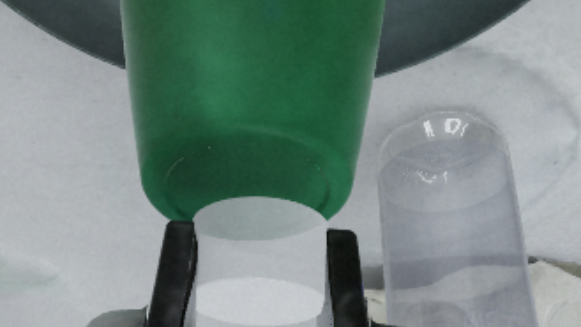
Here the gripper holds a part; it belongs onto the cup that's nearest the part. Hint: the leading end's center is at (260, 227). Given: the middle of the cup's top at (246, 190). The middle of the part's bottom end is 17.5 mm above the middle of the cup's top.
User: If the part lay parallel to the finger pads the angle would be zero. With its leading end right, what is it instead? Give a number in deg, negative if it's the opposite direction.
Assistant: 0
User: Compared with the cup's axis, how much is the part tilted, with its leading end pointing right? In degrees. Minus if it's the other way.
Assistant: 1
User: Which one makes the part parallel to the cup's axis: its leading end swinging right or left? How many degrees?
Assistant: 1° left
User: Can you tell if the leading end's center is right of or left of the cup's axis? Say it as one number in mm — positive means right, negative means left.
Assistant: 3.4
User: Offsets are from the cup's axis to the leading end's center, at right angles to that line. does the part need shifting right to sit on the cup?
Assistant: no
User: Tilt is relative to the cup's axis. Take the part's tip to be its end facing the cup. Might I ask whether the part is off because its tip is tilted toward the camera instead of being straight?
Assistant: Yes
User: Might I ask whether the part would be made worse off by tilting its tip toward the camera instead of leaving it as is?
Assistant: Yes
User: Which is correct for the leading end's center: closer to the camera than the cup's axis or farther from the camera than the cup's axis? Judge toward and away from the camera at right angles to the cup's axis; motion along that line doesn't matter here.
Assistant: Closer
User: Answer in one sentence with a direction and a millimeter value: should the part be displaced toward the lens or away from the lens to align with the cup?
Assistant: It should be displaced 12.3 mm away from the lens.
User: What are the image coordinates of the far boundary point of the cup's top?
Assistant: (245, 241)
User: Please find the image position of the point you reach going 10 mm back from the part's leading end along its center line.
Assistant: (258, 270)
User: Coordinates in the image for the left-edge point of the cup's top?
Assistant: (140, 187)
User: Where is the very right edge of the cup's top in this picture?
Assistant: (352, 192)
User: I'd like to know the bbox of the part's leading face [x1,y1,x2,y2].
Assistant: [192, 196, 328, 254]
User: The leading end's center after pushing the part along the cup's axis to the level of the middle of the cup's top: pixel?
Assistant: (261, 161)
